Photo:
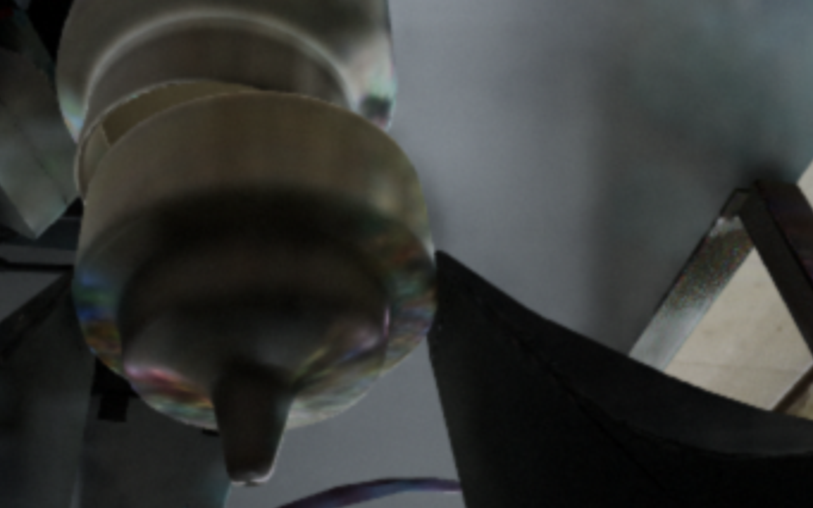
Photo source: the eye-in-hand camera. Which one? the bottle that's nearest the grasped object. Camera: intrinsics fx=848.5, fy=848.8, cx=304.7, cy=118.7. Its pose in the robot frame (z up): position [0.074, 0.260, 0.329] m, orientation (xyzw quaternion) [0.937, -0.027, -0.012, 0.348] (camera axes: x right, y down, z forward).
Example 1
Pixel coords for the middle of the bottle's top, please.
x=216, y=188
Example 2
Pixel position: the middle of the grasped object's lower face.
x=256, y=217
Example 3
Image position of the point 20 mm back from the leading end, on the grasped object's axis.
x=257, y=311
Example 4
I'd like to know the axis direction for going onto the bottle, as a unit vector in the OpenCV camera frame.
[0.00, -0.65, 0.76]
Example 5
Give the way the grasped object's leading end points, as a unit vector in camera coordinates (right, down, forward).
[-0.05, -0.66, 0.75]
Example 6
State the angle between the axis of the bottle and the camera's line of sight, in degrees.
45.8
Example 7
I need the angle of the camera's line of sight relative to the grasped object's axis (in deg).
48.1
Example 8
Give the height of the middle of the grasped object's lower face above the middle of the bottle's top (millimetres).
9.0
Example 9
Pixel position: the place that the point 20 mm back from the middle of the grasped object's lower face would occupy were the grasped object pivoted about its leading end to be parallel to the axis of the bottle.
x=250, y=310
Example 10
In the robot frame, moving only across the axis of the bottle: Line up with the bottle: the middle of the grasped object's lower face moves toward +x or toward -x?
-x
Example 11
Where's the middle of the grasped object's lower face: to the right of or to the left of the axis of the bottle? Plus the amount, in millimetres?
7.7 mm right
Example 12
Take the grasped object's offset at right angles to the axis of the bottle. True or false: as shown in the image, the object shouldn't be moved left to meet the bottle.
False
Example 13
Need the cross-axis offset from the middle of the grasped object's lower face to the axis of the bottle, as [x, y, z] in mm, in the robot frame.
[-8.1, -1.5, 0.0]
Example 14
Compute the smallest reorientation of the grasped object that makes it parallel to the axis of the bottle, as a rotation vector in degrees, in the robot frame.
[-1, -3, 0]
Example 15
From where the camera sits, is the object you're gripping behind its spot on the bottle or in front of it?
In front
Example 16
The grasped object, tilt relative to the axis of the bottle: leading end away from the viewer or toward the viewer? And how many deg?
0.4° toward
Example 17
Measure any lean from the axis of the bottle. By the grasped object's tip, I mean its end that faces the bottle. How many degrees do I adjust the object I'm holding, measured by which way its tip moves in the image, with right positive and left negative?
3.2°
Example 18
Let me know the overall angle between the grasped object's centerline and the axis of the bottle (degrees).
3.2
